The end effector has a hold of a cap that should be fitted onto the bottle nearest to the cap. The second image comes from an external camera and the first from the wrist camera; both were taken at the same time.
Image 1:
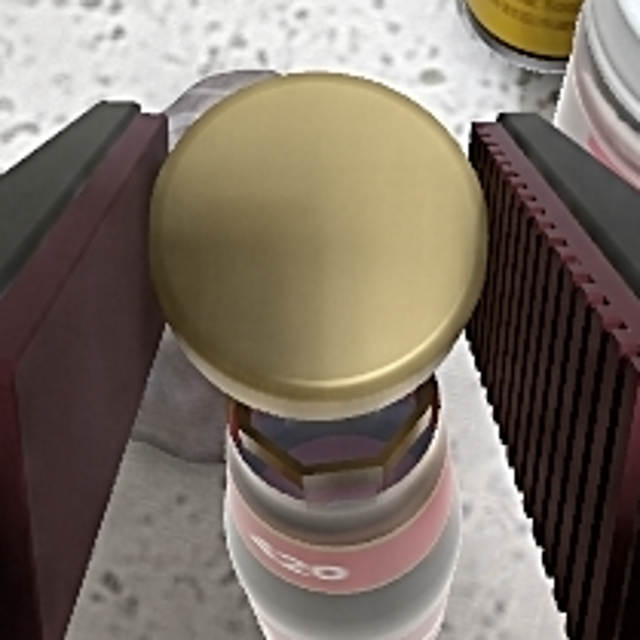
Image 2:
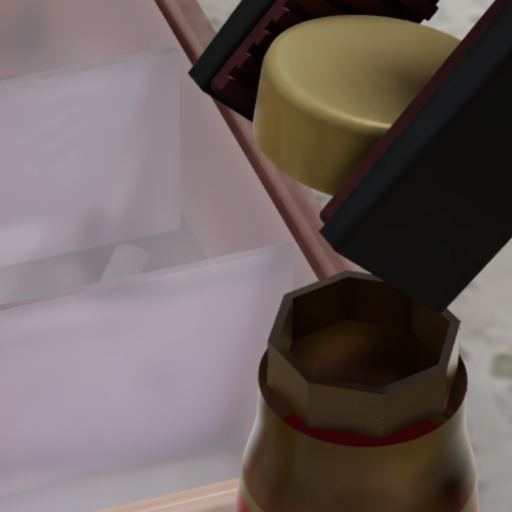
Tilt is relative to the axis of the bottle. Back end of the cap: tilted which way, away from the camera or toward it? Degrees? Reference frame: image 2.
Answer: Away from the camera, 7°
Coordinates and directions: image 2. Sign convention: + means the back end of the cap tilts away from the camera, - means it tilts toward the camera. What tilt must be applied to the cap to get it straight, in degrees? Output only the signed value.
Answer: -7
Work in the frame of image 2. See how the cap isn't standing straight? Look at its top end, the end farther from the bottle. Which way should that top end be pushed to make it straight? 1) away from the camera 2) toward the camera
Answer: 2
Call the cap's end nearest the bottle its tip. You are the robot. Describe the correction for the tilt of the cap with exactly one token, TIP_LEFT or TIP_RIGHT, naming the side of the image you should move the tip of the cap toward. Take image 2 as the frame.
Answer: TIP_RIGHT
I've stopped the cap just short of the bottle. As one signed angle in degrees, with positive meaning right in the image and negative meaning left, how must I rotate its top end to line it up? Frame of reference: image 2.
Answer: -7°
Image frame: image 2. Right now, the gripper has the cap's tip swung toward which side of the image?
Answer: Left
